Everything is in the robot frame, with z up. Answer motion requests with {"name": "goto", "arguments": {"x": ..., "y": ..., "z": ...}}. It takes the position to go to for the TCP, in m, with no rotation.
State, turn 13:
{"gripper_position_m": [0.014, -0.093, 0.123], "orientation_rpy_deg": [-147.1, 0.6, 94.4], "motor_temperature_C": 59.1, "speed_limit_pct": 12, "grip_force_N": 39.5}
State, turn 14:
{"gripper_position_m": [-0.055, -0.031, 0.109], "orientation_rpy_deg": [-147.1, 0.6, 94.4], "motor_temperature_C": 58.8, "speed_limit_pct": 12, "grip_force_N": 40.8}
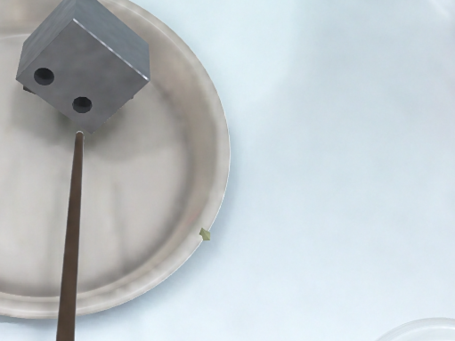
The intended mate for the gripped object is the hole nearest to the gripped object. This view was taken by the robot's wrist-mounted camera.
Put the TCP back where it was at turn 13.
{"name": "goto", "arguments": {"x": 0.014, "y": -0.093, "z": 0.123}}
